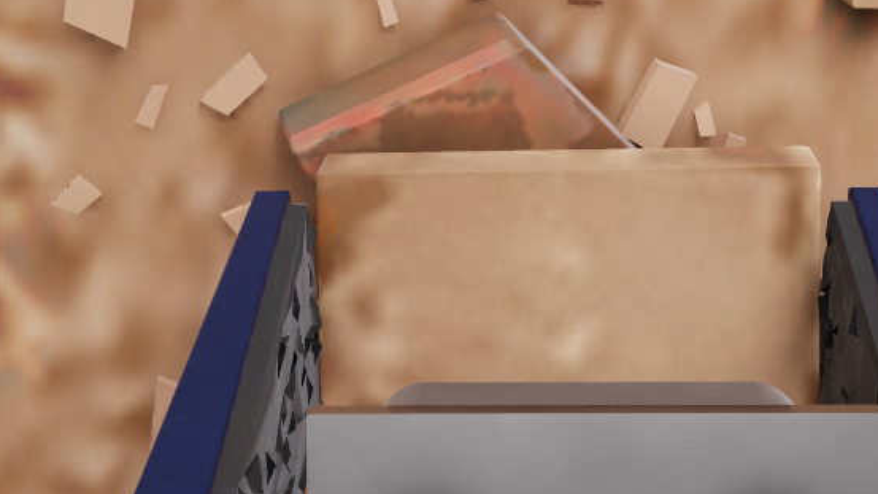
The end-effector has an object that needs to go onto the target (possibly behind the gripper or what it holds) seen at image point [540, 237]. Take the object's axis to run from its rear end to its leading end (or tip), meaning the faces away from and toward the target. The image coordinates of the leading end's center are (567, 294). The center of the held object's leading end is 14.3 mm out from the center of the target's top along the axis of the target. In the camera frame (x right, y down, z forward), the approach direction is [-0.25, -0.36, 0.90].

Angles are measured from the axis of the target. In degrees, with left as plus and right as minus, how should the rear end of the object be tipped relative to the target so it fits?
-15°
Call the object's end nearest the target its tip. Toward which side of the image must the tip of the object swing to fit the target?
Left
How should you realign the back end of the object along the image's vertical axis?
Tilt it down
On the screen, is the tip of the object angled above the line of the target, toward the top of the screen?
No
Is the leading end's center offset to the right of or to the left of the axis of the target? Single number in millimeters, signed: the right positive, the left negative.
-1
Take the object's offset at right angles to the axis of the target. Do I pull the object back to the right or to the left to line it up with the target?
right
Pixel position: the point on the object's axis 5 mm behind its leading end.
(568, 309)
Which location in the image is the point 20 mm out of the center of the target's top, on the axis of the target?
(587, 312)
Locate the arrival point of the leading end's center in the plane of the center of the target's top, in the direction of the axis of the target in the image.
(535, 242)
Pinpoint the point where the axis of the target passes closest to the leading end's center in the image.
(573, 289)
